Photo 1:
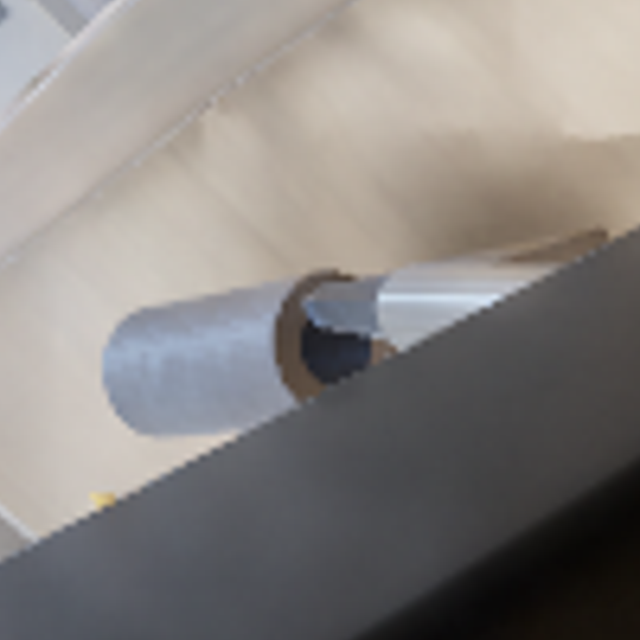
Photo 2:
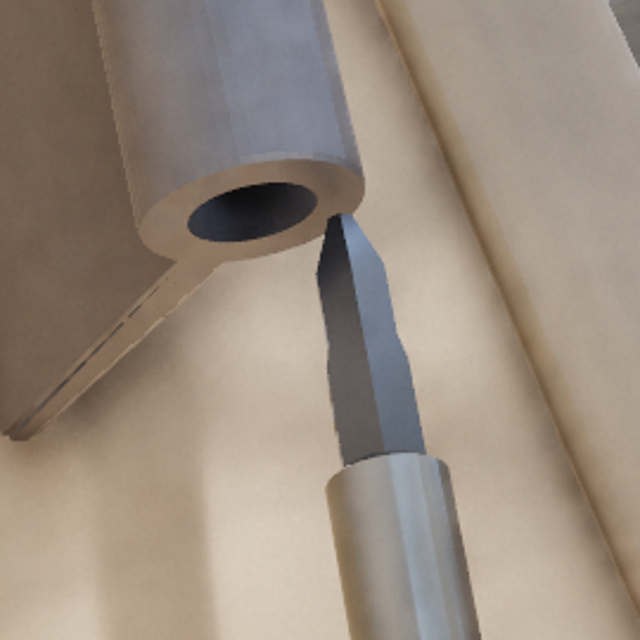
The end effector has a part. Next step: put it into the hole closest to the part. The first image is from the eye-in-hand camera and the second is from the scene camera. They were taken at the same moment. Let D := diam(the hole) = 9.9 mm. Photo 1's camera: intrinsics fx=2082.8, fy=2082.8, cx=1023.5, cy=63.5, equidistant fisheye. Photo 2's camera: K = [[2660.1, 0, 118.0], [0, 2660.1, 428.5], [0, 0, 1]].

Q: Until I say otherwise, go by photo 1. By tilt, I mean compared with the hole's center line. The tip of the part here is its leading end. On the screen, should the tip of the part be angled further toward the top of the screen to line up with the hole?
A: No

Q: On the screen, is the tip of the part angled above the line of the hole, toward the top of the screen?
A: Yes

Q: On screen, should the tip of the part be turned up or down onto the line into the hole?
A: down

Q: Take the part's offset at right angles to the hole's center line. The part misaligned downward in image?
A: No

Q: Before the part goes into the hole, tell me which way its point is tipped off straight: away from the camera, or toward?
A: Away

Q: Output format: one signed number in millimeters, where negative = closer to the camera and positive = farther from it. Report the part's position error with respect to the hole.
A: -3.8
